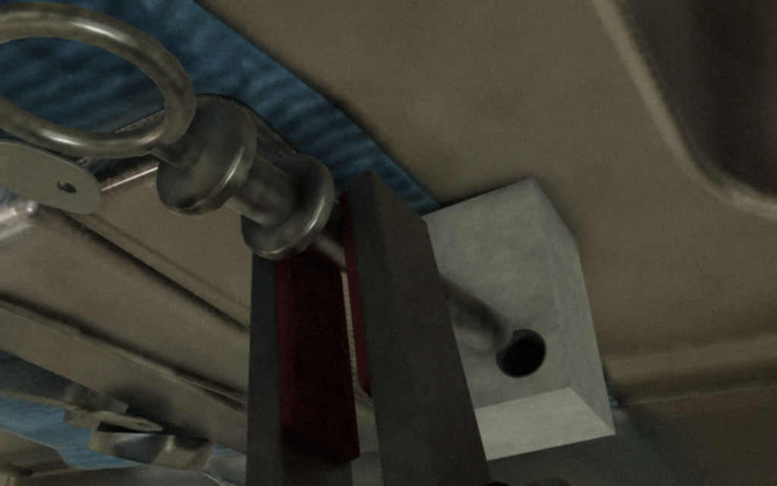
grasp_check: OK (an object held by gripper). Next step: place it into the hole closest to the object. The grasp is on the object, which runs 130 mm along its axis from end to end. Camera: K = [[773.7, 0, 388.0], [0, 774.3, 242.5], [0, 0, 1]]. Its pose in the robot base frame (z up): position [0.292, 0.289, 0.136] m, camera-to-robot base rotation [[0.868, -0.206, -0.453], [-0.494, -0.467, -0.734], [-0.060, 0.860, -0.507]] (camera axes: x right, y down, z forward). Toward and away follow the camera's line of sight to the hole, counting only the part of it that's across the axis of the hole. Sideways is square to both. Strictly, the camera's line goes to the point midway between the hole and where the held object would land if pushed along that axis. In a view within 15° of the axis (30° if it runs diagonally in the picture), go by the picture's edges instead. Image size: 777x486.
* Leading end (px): (496, 335)
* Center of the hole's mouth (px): (520, 353)
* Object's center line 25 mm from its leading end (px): (442, 303)
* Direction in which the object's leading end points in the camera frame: [0.56, 0.36, 0.75]
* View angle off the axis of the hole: 30°
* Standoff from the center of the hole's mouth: 5 mm
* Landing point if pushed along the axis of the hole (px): (504, 342)
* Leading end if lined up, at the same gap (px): (512, 345)

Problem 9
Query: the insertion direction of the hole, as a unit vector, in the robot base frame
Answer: [0.00, -1.00, 0.00]

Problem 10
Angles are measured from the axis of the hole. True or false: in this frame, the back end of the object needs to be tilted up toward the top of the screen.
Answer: True

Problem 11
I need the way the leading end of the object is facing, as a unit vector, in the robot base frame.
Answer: [0.08, -0.99, -0.10]

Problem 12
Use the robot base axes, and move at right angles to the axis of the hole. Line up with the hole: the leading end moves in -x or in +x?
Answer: +x

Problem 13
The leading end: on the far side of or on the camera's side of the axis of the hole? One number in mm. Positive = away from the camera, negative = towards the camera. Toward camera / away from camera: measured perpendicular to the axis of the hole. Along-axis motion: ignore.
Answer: 5

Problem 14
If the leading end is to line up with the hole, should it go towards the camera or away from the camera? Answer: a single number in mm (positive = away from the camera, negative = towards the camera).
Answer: -5
